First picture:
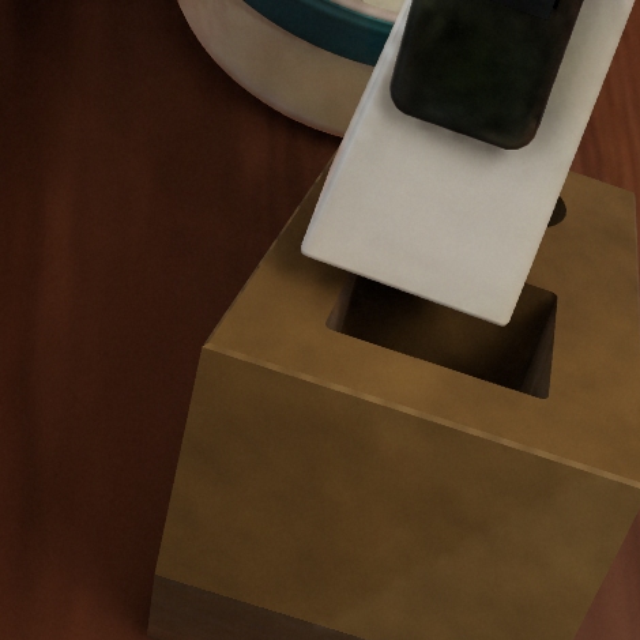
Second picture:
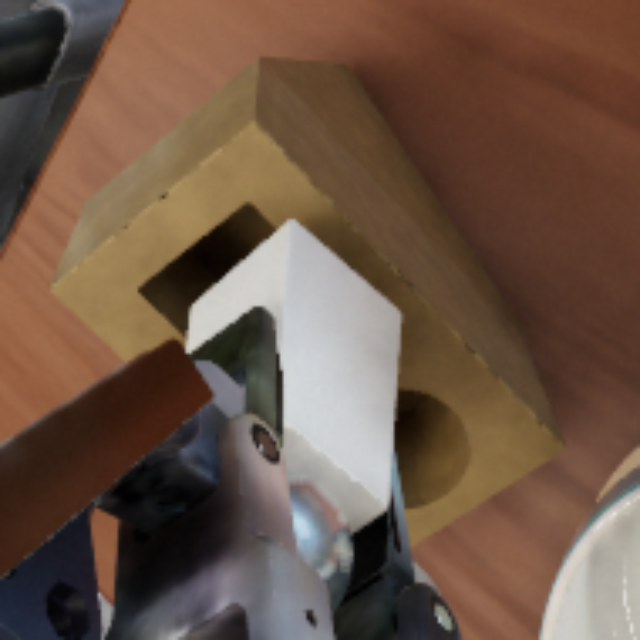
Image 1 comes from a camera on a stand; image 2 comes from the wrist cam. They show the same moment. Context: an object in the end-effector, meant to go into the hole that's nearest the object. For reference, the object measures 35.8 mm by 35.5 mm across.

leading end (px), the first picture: (412, 244)
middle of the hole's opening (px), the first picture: (451, 309)
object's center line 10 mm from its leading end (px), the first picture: (432, 195)
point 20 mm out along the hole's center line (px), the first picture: (486, 207)
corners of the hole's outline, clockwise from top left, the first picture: (370, 230), (558, 294), (548, 401), (322, 327)
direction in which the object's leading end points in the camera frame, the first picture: [-0.38, 0.79, 0.49]
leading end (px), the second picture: (294, 308)
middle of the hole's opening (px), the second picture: (243, 297)
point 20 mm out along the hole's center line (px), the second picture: (239, 347)
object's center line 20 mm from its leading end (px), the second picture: (290, 364)
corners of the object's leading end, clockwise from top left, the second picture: (189, 305), (292, 214), (403, 312), (297, 395)
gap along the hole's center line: 5.6 mm
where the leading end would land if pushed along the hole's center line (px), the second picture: (294, 295)
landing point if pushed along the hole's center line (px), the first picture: (404, 271)

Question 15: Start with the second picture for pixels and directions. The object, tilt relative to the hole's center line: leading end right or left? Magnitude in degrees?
3° right

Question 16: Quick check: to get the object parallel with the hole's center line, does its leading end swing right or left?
left

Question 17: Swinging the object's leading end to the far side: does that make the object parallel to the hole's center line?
yes

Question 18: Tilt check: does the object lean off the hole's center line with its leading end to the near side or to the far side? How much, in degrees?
3° to the near side

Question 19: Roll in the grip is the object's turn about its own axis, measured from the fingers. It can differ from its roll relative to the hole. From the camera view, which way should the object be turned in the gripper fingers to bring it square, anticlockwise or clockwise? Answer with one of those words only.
clockwise

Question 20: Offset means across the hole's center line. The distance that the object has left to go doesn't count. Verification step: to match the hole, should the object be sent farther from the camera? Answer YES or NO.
YES

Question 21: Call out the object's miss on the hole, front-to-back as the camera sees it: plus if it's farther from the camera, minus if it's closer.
-1.3 mm

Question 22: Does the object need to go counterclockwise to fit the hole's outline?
No

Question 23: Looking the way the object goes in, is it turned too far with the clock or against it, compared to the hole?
Against it

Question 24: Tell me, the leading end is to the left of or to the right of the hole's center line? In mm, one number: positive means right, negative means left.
12.4

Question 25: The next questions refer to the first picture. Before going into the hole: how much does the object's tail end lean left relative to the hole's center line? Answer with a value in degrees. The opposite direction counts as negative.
-4

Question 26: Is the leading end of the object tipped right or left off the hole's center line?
left
